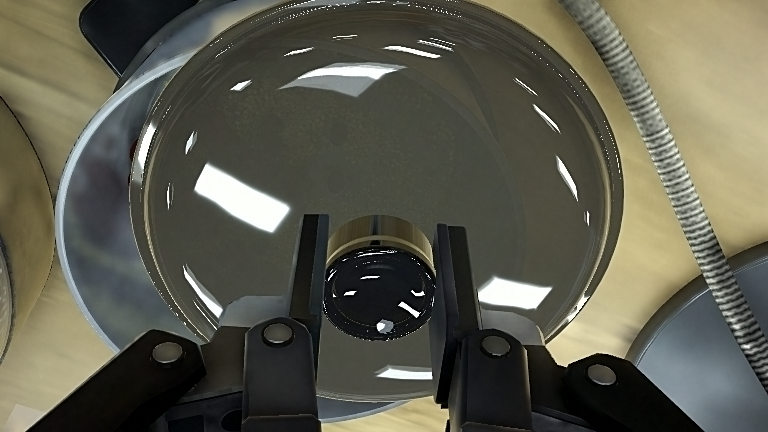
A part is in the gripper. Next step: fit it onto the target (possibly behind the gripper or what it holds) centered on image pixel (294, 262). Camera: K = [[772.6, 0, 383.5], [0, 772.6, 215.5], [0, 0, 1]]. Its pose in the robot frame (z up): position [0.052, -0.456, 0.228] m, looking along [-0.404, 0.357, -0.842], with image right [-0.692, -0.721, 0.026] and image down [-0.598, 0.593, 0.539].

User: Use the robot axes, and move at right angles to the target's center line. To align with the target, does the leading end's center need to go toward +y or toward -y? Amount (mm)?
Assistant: 26.2 mm +y
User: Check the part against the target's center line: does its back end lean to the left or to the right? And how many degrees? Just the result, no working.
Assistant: 1° left
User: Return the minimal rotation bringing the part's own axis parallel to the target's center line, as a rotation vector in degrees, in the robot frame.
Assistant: [1, 0, 0]
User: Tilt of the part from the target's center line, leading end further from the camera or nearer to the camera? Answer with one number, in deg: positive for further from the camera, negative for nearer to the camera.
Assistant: -1
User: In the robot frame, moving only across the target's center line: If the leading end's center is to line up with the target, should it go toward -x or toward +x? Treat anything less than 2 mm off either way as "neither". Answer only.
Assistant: +x
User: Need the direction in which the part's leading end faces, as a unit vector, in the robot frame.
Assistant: [0.00, -0.02, -1.00]
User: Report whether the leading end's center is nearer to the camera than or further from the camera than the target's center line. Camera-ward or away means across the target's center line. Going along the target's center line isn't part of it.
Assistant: nearer
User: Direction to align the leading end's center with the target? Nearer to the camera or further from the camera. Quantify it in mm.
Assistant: 16.3 mm further
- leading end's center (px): [377, 224]
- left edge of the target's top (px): [54, 252]
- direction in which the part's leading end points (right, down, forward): [-0.01, -0.55, 0.83]
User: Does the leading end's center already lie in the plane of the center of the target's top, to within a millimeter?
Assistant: no
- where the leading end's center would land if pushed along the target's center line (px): [377, 215]
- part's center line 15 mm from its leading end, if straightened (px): [379, 259]
